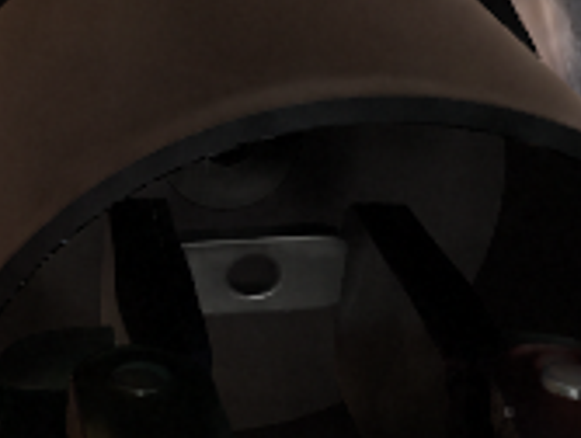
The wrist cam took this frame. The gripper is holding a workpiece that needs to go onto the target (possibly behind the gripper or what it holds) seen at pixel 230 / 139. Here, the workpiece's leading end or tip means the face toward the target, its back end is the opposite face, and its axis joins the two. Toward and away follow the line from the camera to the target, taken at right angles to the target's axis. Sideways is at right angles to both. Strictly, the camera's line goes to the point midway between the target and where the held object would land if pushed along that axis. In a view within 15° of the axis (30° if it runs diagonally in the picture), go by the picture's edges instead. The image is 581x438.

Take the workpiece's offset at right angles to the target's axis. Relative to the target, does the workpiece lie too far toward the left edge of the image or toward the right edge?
It lies too far toward the left edge.

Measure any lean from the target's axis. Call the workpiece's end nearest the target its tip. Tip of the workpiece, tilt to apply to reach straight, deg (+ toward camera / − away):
-5°

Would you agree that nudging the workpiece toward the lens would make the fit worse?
No
